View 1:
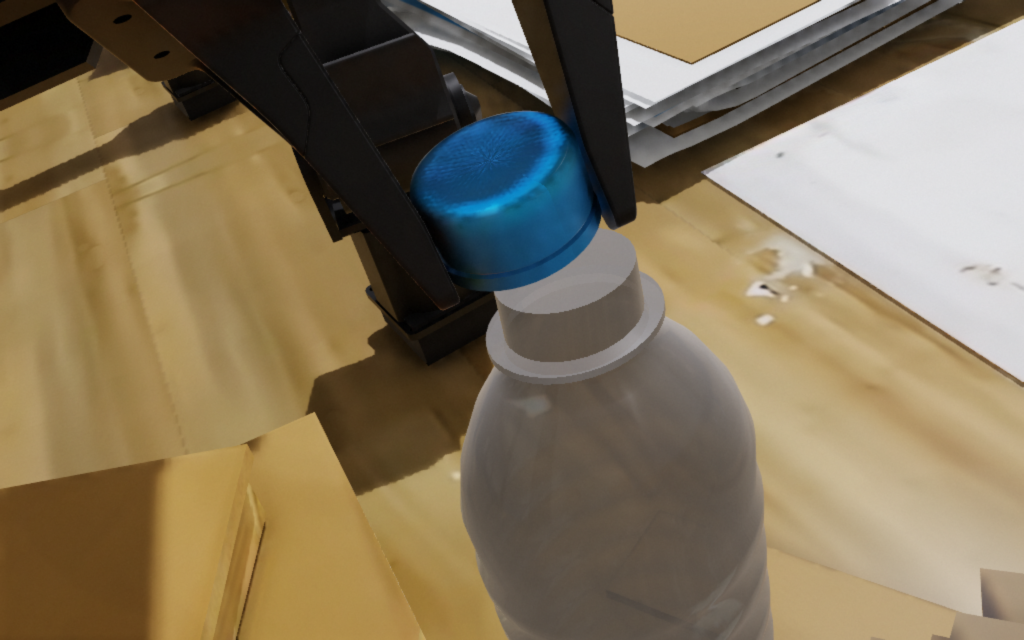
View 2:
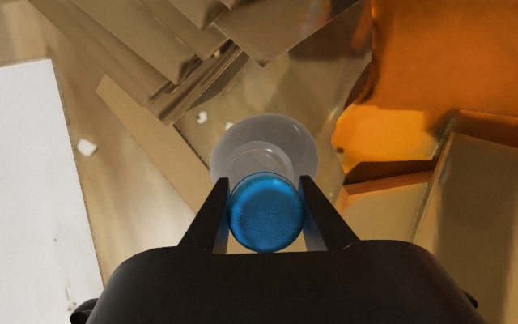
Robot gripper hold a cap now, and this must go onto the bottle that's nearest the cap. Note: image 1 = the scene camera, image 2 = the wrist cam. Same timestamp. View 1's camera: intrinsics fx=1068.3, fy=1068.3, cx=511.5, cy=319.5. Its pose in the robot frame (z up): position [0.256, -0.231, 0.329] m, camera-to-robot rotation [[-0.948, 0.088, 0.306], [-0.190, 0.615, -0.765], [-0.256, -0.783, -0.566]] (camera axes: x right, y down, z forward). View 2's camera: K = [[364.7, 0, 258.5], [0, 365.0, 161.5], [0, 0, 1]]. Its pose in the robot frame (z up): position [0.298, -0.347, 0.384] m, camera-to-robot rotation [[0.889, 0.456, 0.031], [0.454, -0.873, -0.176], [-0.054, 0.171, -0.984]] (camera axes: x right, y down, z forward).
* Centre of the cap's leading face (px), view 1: [517, 230]
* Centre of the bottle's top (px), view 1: [563, 268]
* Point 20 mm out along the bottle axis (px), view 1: [536, 171]
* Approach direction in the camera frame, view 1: [0.26, 0.78, 0.57]
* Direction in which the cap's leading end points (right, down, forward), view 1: [0.31, 0.69, 0.65]
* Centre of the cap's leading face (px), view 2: [264, 207]
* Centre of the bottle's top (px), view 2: [254, 180]
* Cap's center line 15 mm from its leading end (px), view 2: [266, 215]
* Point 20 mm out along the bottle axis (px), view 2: [251, 191]
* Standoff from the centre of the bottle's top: 4 mm
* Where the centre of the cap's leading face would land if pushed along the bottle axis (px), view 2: [265, 204]
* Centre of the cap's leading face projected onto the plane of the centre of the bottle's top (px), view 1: [522, 249]

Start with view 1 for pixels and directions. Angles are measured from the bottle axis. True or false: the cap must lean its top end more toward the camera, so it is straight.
False

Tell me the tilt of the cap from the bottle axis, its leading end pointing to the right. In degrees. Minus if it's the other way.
4.4

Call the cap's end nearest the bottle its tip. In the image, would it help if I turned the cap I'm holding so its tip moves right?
No

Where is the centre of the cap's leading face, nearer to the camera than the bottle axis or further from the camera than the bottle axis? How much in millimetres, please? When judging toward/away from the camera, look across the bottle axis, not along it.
Further, 10 mm

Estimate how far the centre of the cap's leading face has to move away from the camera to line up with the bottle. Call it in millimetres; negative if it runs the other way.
-10

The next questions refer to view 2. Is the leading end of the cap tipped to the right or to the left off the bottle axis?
Left
